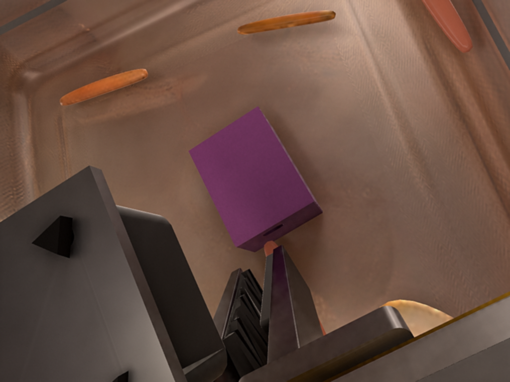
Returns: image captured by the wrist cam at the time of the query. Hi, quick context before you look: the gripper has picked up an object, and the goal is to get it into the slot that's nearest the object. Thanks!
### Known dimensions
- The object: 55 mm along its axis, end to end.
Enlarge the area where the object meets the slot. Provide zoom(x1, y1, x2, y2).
zoom(210, 170, 310, 270)
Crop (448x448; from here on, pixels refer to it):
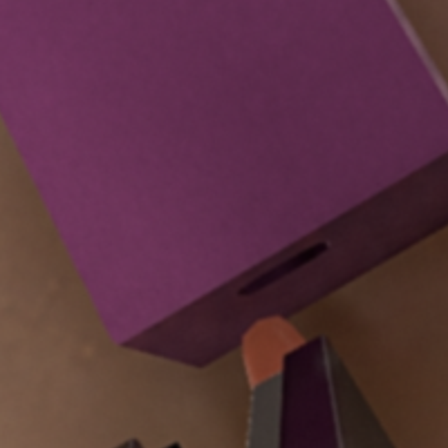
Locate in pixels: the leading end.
[259, 321]
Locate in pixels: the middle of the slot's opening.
[284, 269]
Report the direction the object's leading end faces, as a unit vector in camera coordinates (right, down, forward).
[-0.40, -0.76, 0.51]
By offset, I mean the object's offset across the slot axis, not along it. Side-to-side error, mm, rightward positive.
-3.9 mm
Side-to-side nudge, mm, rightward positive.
3.9 mm
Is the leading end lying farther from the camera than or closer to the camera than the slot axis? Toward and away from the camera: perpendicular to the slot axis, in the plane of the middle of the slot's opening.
Farther
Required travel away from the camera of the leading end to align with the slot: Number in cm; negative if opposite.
-0.59
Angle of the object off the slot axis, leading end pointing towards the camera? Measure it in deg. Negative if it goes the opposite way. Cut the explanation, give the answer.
-10
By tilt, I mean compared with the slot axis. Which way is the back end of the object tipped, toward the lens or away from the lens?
Toward the lens
